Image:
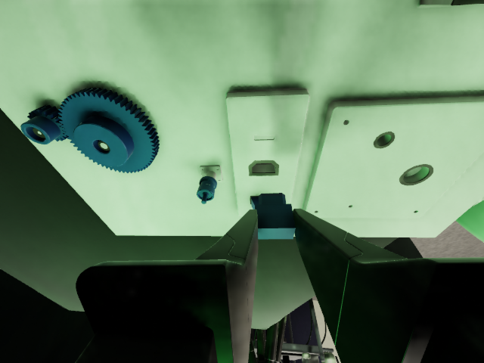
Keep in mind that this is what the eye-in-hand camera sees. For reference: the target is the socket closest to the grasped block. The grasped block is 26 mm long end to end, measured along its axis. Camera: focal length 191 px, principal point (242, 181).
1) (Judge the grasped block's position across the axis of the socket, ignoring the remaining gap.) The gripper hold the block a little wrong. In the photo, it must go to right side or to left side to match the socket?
Left side

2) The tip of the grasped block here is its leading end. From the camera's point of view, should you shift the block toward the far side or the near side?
The far side

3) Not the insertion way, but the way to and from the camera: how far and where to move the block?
3 mm farther from the camera
